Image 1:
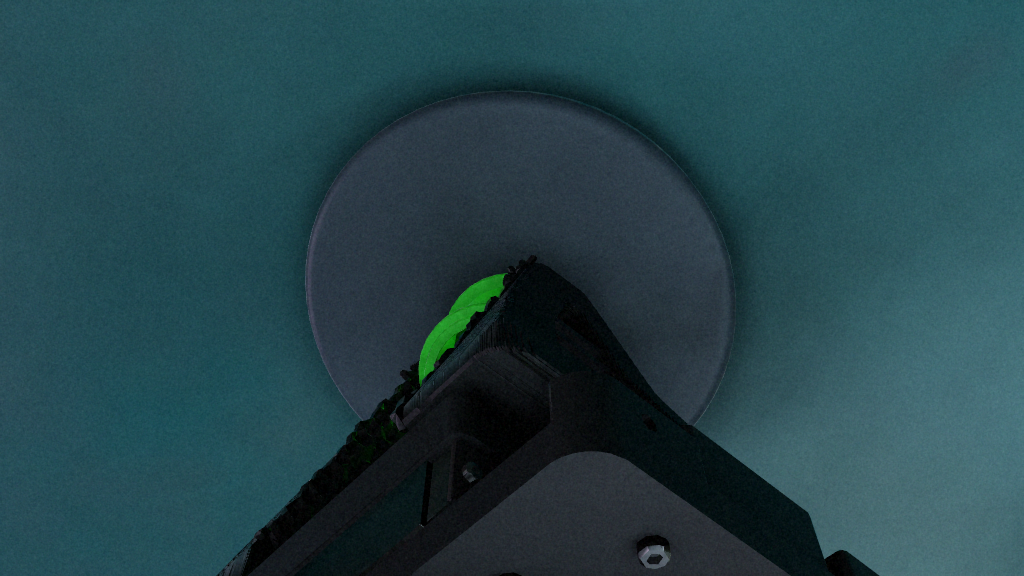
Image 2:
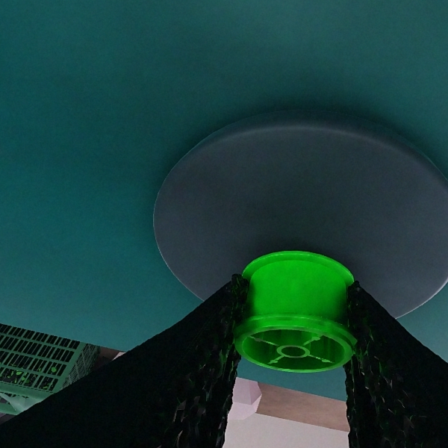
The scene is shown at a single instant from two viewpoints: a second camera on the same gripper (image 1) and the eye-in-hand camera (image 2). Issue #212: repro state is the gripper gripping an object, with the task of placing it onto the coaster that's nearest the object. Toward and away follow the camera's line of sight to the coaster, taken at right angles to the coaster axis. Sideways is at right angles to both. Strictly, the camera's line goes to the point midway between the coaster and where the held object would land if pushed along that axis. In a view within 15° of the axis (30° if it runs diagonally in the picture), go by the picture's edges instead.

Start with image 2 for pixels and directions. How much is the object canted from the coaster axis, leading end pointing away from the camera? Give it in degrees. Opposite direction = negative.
-3
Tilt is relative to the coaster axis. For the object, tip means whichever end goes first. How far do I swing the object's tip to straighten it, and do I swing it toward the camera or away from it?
3°, away from the camera
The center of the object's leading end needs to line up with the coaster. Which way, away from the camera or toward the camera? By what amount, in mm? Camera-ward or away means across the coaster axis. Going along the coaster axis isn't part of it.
away, 5 mm
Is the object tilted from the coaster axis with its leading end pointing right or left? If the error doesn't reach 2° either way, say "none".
none
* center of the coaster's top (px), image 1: [509, 317]
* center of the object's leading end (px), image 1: [520, 343]
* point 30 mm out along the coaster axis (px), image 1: [482, 376]
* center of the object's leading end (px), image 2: [298, 280]
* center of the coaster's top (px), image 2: [303, 267]
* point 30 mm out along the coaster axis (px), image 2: [297, 355]
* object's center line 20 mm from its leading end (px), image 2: [293, 345]
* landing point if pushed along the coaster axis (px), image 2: [300, 258]
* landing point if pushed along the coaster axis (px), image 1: [527, 326]
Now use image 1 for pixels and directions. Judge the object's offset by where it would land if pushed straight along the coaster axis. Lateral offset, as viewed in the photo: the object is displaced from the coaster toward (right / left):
Right
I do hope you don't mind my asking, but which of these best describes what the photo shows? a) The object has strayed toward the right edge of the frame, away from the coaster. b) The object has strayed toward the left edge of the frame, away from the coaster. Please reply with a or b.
a
